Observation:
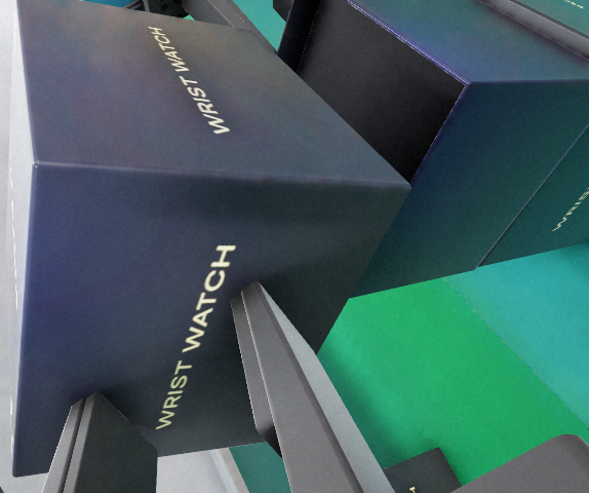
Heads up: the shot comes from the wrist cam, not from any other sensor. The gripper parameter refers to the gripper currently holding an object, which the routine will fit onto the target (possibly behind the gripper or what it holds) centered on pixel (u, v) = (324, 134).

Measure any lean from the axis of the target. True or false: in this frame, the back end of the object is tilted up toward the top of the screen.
True
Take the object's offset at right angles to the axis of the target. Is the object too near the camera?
Yes
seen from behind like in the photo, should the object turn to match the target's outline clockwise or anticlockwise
clockwise
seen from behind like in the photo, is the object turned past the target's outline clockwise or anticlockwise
anticlockwise
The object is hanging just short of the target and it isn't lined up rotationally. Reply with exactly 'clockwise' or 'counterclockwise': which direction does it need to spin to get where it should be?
clockwise
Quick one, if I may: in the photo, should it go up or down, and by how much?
Up, 29.2 mm
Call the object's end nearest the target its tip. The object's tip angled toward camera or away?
toward
